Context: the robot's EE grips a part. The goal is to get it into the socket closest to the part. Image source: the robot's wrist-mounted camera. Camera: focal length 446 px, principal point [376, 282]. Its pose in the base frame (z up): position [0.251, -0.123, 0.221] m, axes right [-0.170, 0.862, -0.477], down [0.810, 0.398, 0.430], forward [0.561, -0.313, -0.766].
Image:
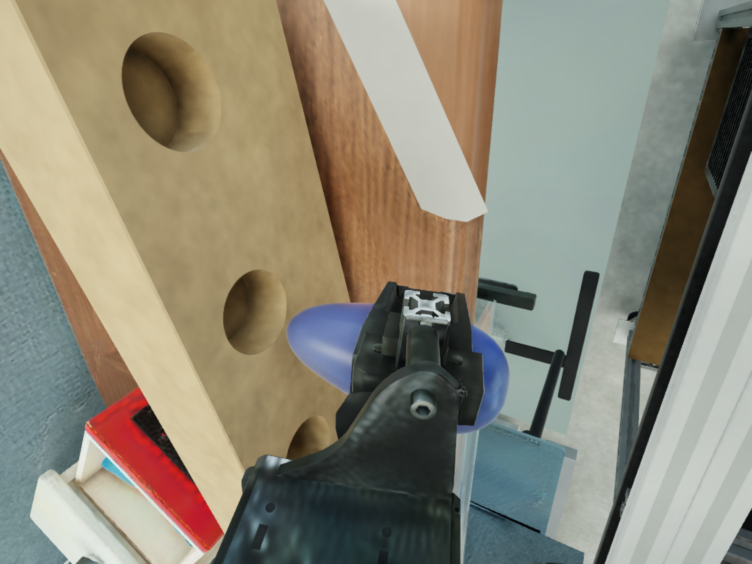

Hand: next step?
Swing the part's tail end 6 degrees up in the image and 12 degrees toward the camera, pivoting on its leading end. Move the part 3.3 mm up in the image and 2.5 mm toward the camera. Then guide it straight in.
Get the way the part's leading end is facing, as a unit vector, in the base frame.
[0.14, -0.98, 0.10]
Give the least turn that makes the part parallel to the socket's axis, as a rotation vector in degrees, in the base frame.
[6, 2, 12]
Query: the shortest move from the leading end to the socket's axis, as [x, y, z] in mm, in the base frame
[-3.8, -1.4, 0.0]
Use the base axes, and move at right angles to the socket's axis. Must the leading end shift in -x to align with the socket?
yes
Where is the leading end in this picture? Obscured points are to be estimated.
[289, 326]
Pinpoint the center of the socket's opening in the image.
[257, 312]
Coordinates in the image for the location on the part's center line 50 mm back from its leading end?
[416, 365]
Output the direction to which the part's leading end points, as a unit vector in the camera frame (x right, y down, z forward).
[-0.92, -0.23, 0.31]
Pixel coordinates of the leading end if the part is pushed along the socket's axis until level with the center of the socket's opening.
[260, 321]
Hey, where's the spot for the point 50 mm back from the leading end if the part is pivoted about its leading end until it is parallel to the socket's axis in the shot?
[410, 348]
